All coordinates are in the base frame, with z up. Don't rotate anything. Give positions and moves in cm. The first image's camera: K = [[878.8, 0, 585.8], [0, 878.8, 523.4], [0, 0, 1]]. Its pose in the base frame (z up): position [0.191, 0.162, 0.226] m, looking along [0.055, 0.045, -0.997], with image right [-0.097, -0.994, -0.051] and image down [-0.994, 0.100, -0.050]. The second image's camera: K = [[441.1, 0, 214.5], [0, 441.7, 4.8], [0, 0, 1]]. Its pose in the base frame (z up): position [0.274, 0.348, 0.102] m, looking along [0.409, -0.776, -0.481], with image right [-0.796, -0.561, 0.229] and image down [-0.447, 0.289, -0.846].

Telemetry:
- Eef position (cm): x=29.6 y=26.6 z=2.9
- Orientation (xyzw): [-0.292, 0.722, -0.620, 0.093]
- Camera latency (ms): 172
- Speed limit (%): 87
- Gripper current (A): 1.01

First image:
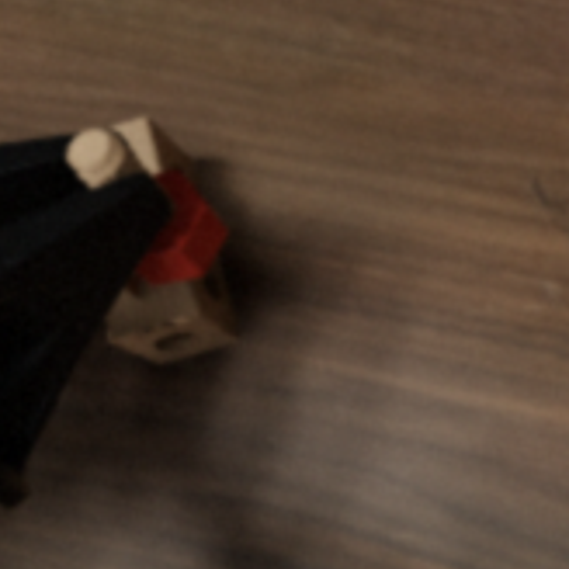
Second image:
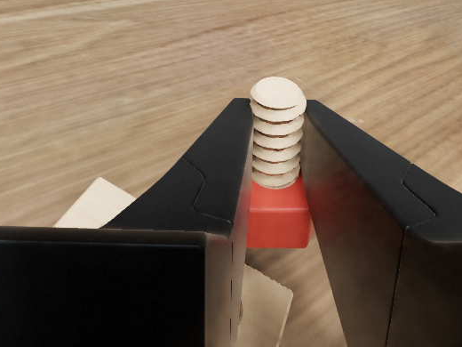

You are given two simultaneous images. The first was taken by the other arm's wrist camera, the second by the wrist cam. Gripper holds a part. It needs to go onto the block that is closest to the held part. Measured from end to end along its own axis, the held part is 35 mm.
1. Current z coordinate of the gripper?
2.9 cm
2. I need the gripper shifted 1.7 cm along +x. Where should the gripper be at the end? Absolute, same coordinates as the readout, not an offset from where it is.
x=31.3 y=26.6 z=2.9
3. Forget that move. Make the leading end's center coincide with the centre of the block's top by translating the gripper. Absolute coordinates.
x=30.8 y=28.8 z=1.4
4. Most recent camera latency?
172 ms
